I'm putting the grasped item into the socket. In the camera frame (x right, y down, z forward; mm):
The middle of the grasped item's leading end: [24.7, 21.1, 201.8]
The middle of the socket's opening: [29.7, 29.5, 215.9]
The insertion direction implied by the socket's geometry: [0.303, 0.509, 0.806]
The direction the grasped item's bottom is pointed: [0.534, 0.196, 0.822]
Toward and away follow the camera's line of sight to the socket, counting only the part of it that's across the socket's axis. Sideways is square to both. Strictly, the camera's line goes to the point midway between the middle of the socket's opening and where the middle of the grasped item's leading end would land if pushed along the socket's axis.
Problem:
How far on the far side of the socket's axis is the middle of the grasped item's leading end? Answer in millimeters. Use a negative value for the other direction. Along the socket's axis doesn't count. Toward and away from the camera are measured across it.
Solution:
-0.5
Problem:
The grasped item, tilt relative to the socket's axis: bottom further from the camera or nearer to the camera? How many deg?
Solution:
10° further
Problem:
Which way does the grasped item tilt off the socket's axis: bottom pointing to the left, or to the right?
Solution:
Right
